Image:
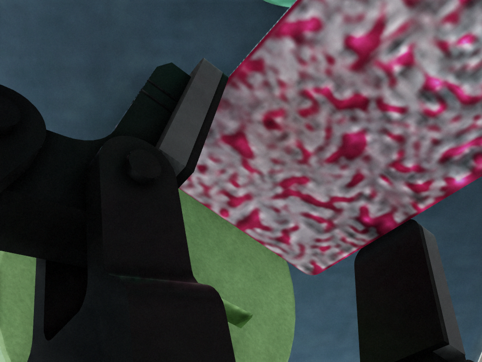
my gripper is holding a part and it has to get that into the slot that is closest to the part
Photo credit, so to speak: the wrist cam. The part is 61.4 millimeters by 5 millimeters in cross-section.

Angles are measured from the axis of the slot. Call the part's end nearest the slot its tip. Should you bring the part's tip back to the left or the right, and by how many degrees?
The right, 9°
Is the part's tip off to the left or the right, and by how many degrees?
The left, 9°
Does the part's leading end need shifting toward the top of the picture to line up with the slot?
No
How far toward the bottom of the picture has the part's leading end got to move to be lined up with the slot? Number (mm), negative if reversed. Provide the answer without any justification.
9
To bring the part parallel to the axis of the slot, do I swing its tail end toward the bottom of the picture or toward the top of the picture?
Down
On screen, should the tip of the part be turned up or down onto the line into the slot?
up
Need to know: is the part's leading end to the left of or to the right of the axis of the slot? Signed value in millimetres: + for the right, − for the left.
9
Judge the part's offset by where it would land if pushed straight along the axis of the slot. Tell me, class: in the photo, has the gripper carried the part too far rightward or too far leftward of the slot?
It has carried it too far rightward.
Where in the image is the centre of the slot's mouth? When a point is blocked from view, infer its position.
(168, 281)
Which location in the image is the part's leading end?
(238, 226)
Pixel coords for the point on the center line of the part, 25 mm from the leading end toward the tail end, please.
(297, 178)
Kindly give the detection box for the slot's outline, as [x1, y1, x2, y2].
[72, 232, 252, 325]
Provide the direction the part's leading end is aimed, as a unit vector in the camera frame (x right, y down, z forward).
[-0.61, 0.55, 0.57]
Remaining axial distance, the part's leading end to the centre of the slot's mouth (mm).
30 mm
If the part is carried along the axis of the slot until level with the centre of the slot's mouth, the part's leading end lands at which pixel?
(195, 260)
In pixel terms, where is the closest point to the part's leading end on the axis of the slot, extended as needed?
(209, 248)
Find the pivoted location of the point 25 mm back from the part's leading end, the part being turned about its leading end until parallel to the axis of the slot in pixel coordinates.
(286, 187)
